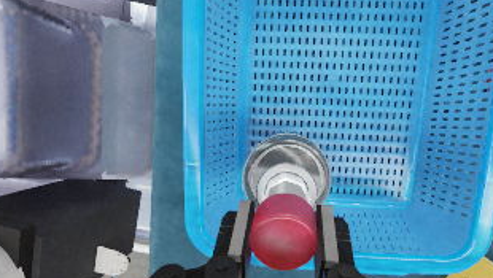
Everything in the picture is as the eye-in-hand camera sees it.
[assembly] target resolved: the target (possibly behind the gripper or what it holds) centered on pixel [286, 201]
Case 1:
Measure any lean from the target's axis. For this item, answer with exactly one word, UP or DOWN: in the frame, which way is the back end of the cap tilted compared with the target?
DOWN
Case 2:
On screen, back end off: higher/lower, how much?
Lower, 15°
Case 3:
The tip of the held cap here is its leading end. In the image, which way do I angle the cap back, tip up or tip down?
Tip down
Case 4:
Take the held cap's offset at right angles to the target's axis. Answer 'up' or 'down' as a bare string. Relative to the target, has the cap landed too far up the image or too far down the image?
down
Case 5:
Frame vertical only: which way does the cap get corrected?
Toward the top
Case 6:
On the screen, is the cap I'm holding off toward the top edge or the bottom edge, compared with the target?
bottom
